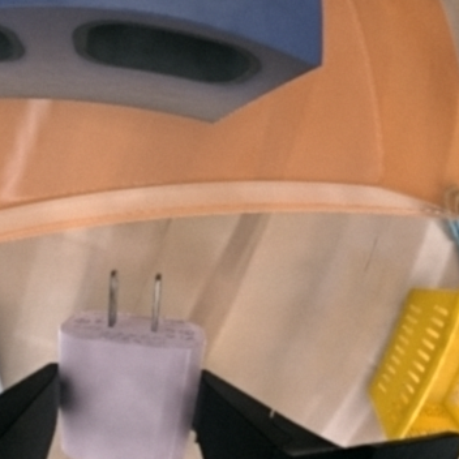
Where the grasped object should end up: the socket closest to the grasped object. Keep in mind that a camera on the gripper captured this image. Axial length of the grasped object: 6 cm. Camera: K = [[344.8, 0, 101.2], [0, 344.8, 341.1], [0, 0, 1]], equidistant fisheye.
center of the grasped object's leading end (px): (136, 271)
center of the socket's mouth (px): (165, 54)
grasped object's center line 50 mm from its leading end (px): (126, 421)
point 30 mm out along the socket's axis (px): (152, 151)
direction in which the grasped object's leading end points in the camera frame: [0.04, -0.94, -0.35]
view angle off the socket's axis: 65°
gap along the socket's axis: 64.1 mm
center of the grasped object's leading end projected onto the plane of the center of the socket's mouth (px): (168, 55)

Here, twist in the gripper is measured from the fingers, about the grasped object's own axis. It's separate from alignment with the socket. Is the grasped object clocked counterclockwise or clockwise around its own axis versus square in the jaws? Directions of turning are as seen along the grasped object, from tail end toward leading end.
counterclockwise

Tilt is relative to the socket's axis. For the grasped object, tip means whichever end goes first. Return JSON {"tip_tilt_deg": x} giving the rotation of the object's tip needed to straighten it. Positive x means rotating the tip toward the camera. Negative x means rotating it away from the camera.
{"tip_tilt_deg": 3}

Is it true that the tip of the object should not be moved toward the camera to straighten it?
No

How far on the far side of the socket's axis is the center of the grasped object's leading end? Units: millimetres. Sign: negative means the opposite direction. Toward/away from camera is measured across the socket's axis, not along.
0.3

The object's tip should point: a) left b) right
b

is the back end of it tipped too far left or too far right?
right

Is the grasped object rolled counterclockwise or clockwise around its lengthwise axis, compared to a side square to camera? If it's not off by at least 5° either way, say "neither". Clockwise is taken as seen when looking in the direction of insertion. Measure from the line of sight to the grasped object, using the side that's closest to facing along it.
counterclockwise
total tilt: 7°
